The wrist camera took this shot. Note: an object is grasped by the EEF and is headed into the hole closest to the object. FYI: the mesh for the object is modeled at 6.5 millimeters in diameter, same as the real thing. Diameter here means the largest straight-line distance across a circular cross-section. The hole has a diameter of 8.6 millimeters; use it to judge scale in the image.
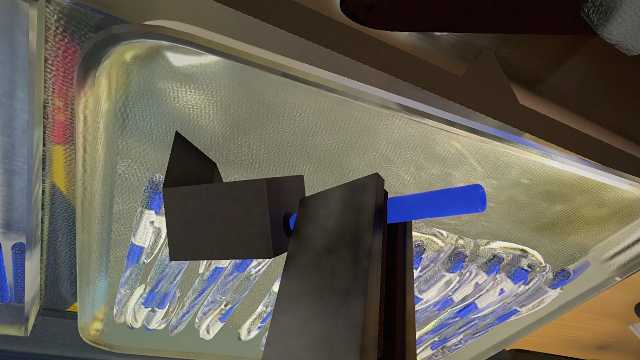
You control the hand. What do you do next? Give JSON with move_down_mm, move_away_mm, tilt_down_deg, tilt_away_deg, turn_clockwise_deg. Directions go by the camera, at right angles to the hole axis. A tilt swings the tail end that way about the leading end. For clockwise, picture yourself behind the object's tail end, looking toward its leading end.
{"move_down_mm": 0.0, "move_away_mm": 4.0, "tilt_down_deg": 3, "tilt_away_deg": 16, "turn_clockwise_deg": 0}
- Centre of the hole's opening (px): [289, 223]
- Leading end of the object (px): [293, 223]
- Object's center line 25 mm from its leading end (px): [364, 213]
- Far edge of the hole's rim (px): [295, 223]
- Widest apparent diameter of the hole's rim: 28 px
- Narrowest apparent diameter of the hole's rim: 12 px
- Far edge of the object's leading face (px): [300, 223]
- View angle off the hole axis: 63°
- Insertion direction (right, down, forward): [-0.92, 0.09, 0.38]
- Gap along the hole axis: 4 mm
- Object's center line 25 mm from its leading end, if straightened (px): [375, 218]
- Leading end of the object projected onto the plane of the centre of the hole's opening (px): [283, 224]
